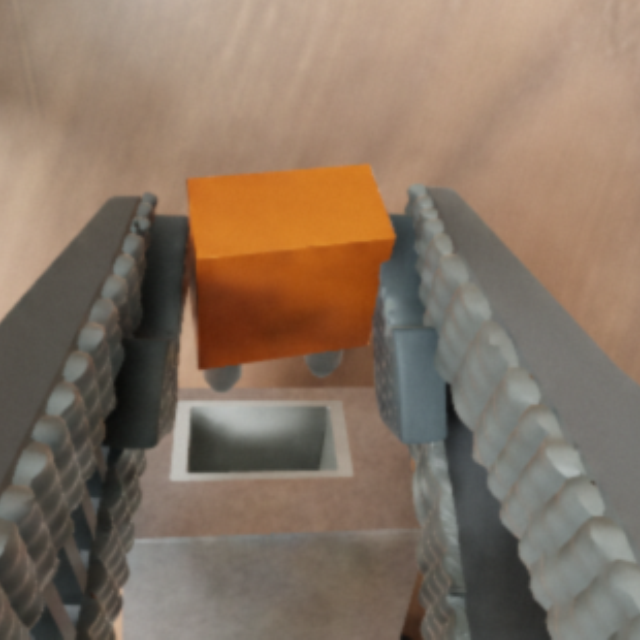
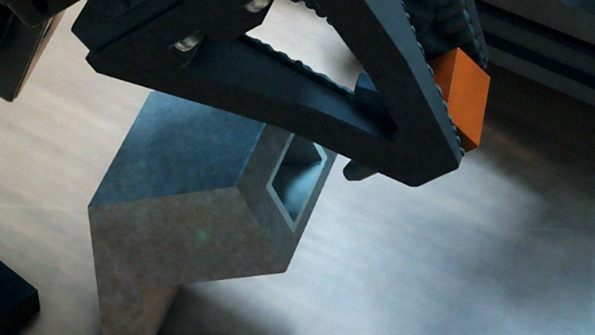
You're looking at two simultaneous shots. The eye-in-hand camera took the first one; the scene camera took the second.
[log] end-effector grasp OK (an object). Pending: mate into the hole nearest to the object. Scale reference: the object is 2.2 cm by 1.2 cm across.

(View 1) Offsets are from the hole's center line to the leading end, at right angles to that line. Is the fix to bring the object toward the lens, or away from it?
Away from the lens, 3.7 mm.

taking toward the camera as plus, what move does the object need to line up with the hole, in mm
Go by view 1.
-3.7 mm

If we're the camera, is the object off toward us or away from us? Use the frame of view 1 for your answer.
toward us

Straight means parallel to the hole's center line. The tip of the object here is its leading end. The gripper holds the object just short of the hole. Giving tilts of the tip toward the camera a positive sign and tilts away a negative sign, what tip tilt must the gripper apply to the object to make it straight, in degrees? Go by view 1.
+16°

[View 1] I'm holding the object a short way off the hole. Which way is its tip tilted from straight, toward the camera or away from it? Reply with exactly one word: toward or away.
away

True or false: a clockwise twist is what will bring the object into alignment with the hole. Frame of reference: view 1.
True

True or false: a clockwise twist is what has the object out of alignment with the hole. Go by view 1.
False
